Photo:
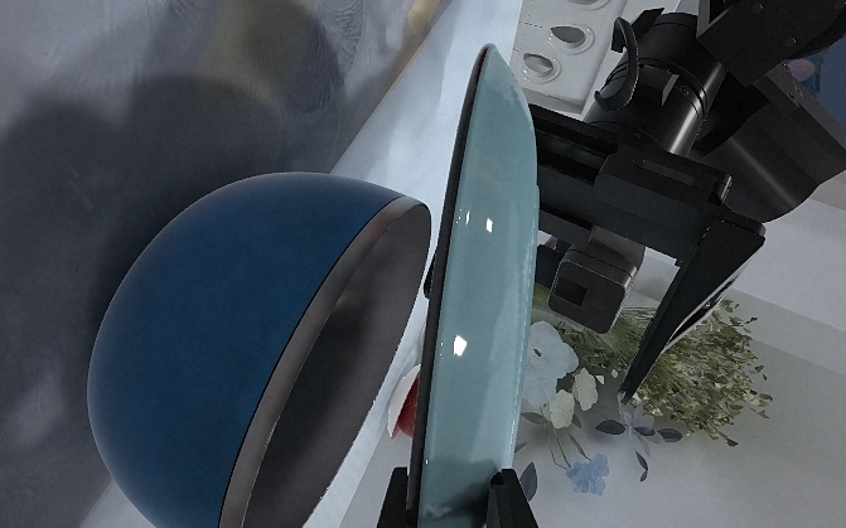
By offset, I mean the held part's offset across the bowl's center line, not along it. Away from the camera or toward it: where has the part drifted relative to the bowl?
Away from it

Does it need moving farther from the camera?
No.

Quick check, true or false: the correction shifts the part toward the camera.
True

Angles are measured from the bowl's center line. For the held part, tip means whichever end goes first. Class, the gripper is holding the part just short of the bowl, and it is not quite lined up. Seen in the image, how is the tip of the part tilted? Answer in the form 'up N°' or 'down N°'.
down 15°

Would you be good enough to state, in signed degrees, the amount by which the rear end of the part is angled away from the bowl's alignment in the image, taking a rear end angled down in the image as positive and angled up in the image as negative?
-15°

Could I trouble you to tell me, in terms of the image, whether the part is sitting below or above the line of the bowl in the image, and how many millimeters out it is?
Above, 30.5 mm

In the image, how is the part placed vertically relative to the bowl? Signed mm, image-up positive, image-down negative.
+30.5 mm

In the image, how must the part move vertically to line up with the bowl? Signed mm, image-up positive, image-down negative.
-30.5 mm
